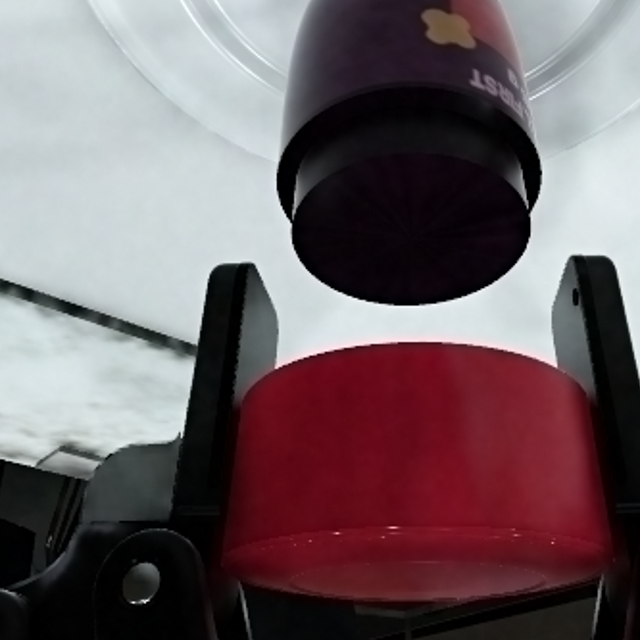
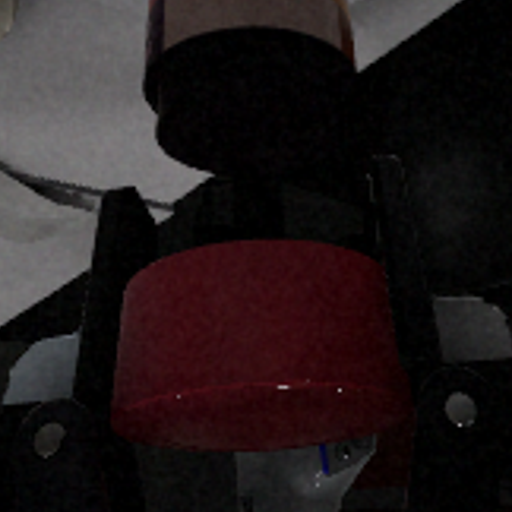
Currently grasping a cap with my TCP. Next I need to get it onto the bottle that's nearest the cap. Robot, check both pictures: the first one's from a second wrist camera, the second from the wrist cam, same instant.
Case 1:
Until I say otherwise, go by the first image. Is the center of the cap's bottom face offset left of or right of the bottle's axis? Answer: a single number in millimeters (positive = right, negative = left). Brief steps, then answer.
Leading end at [414, 414], bottle at [411, 239]
Gap along the axis ≈ 33.0 mm
Pushed straight on, it lands at [408, 240]
Its miss has a component of 3.2 px left
Scale that way ≈ 5.66 px/mm
Offset = 3.2 / 5.66 = 0.6 mm
Answer: -0.6
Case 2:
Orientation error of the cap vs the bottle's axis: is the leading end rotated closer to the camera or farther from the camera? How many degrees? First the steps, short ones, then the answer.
If it were straight, the cap would be seen about 65° from end-on
It's seen about 70° from end-on
Its rear end leans 70 - 65 = 5° farther from the camera, so its leading end points closer to the camera
Answer: Closer, 5°
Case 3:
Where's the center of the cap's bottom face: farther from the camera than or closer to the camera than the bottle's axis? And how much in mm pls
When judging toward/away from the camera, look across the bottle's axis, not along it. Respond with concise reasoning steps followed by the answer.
The first image: leading end at [414, 414], bottle at [411, 239]
The second image: leading end at [258, 294], bottle at [252, 137]
Let g be the gap along the axis, d the offset away from the first image's camera, and s the offset to the right in the first image
s ≈ -0.6 mm
In the first image it looks 25.7 mm out along the axis: 0.78 g + 0.63 d = 25.7
In the second image it looks 29.2 mm out along the axis: 0.89 g - 0.45 d + 0.07 s = 29.2
Solving: g = 32.9 mm, d = 0.1 mm
Answer: Farther, 0.1 mm
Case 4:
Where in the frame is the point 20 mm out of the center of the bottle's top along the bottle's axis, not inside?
[415, 337]
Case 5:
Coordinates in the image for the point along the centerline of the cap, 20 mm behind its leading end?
[416, 564]
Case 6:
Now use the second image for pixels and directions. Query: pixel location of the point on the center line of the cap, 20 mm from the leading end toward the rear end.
[262, 416]
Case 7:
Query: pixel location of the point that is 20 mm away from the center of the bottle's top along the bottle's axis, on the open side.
[254, 226]
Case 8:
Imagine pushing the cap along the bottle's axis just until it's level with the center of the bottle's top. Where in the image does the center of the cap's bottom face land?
[254, 136]
